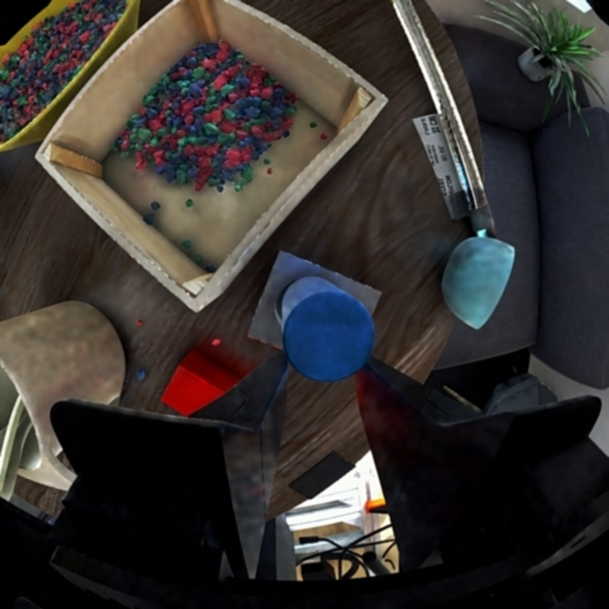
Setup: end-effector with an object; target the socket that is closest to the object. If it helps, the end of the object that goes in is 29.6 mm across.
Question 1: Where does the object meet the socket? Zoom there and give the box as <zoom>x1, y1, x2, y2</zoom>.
<zoom>230, 250, 360, 380</zoom>
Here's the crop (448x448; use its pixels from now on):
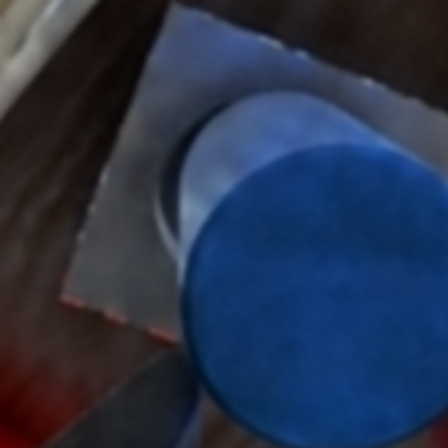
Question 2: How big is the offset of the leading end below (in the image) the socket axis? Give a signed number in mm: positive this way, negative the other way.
-2
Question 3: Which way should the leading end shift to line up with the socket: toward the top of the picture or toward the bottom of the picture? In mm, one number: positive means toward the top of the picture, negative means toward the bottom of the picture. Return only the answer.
-2
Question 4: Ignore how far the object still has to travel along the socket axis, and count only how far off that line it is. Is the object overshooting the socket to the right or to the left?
right
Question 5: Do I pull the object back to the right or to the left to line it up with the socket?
left
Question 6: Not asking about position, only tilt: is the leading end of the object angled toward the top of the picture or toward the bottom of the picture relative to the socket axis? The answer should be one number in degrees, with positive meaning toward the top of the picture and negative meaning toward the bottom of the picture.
-1
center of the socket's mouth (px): (259,202)
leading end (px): (281,192)
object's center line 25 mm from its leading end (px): (301,227)
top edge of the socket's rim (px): (259,99)
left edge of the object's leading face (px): (179,193)
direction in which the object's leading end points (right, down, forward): [-0.07, -0.16, 0.98]
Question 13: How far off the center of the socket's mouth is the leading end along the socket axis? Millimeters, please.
Can't tell exactly from nearly end-on: roughly 0 to 10 mm. A look from the side would help.
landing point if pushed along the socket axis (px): (279,189)
